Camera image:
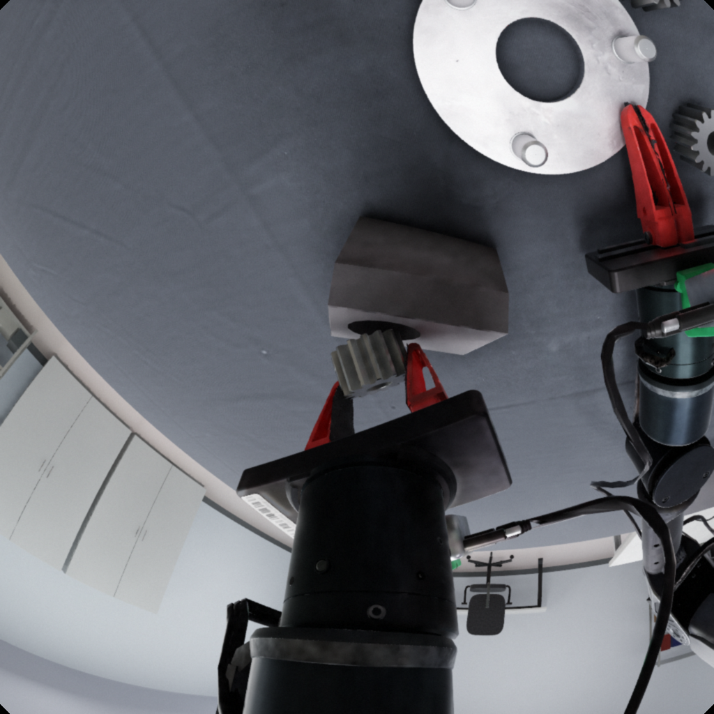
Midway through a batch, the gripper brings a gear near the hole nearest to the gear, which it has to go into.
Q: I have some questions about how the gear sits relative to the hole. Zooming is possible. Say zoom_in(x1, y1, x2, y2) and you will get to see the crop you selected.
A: zoom_in(290, 250, 500, 460)
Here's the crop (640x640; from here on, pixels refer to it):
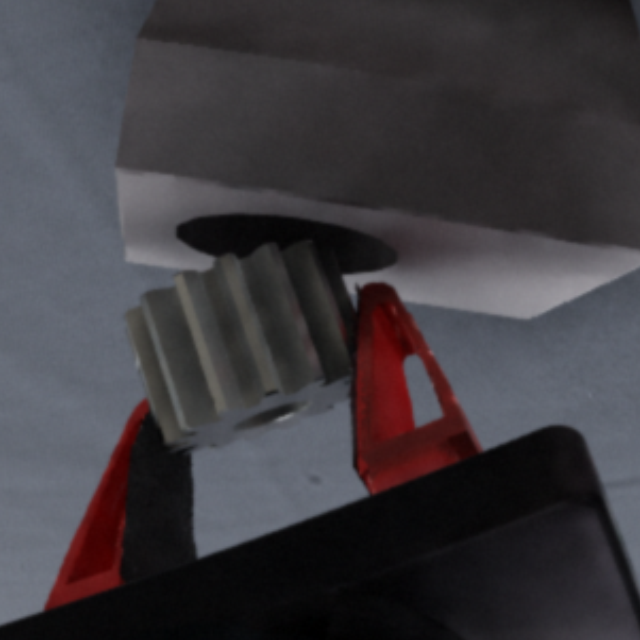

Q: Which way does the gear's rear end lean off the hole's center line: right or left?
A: Right

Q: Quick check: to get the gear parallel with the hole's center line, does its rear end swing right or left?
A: Left

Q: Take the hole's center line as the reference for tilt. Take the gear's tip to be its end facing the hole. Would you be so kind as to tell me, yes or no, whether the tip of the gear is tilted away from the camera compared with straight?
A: Yes
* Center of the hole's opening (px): [286, 246]
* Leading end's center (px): [228, 289]
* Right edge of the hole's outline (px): [397, 261]
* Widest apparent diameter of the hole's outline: 223 px
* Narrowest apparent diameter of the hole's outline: 55 px
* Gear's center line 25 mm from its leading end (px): [270, 412]
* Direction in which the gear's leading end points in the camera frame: [-0.31, -0.91, 0.26]
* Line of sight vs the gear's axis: 73°
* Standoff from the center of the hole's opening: 9.4 mm
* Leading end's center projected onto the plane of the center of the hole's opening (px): [234, 242]
